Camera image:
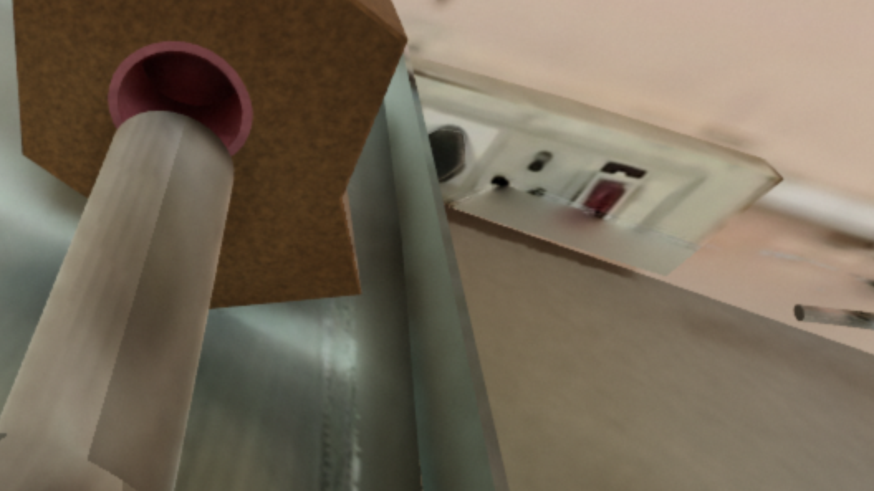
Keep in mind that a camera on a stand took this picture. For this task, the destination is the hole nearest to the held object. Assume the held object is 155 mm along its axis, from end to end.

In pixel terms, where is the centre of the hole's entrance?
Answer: [179, 109]

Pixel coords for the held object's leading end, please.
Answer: [171, 162]

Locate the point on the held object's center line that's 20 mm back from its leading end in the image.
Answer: [127, 283]

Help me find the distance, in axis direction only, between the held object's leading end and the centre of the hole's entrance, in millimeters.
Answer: 15.5 mm

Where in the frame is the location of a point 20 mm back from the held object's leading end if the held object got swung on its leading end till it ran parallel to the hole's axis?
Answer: [139, 277]

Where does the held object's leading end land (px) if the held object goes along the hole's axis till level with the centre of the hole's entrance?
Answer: [188, 102]

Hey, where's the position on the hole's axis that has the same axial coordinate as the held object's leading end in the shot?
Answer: [161, 169]

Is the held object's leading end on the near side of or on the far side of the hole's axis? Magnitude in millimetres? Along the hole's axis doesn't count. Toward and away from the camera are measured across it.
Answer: near side, 1.7 mm

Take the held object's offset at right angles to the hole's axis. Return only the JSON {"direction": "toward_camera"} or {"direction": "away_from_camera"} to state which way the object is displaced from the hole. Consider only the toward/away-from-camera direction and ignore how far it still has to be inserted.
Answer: {"direction": "toward_camera"}

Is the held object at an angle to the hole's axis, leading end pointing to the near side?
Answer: yes

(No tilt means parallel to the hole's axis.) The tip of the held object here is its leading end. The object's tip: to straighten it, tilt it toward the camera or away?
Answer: Away, by 4°.

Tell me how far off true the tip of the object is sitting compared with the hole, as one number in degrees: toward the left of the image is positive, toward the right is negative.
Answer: -3°

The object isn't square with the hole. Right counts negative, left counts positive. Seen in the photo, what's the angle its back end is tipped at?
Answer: 3°

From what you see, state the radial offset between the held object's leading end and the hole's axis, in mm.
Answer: 2.0 mm
